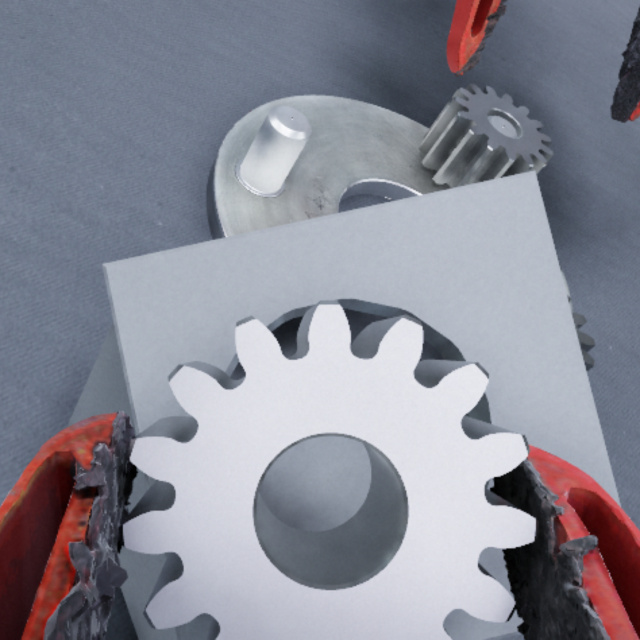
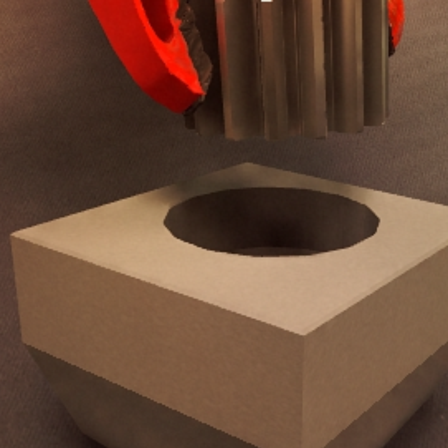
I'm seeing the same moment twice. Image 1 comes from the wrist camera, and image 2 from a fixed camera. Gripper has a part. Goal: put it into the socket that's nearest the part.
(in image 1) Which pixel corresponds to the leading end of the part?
(313, 473)
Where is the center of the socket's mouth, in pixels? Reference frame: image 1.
(349, 443)
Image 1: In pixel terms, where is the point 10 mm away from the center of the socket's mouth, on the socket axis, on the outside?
(354, 447)
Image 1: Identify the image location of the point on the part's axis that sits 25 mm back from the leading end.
(330, 510)
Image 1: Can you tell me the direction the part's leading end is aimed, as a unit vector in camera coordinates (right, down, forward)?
[-0.04, 0.04, 1.00]
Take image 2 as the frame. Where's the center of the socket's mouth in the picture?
(273, 217)
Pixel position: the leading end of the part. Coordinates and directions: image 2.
(287, 120)
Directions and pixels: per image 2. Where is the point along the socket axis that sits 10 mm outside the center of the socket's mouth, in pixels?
(273, 171)
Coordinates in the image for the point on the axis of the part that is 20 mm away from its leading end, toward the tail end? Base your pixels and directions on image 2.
(282, 21)
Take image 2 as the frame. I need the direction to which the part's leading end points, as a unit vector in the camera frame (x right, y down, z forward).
[0.03, 0.94, 0.33]
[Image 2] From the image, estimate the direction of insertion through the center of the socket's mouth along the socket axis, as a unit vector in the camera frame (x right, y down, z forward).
[-0.04, 0.94, 0.34]
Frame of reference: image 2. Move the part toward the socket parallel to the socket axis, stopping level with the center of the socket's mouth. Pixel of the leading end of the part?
(286, 208)
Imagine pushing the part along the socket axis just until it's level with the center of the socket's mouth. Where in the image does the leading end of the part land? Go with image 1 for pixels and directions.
(309, 461)
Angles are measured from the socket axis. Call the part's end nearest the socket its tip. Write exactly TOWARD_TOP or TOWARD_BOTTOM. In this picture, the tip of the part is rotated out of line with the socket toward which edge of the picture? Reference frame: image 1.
TOWARD_TOP
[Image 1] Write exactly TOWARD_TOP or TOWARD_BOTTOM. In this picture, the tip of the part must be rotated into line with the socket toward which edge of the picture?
TOWARD_BOTTOM
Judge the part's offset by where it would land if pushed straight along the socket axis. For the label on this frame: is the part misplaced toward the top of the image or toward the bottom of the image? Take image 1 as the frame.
Bottom
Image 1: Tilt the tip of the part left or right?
Right
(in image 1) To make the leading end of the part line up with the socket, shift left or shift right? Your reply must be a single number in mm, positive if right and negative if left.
6.2
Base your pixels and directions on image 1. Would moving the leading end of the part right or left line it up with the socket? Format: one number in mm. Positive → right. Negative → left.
6.2
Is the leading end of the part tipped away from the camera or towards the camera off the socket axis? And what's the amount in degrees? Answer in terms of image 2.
Towards, 1°
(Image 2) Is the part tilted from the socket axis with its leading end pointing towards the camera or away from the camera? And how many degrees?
Towards, 1°
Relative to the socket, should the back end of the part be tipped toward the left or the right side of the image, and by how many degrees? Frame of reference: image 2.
Toward the right side, 4 degrees
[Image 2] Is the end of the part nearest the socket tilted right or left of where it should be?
right
